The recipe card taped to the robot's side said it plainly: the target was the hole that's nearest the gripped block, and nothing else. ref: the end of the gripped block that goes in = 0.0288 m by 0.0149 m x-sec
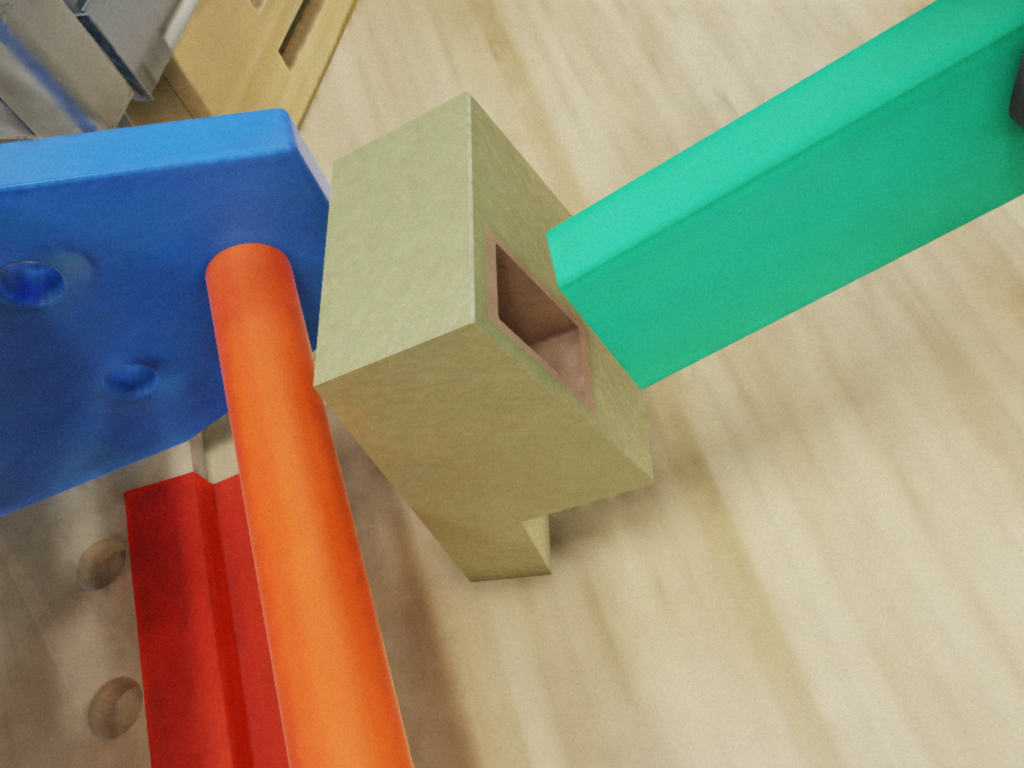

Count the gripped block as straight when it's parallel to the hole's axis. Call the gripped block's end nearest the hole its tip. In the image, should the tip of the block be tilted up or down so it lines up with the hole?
up
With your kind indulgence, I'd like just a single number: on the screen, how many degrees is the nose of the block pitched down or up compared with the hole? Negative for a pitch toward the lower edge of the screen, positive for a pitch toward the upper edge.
-8°
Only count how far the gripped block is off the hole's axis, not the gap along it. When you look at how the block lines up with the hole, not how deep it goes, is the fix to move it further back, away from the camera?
Yes
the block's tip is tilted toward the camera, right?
yes
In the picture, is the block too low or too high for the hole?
It's too low in the picture.
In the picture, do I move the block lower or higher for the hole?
Move it higher in the picture.
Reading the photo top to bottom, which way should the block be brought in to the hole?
Toward the top
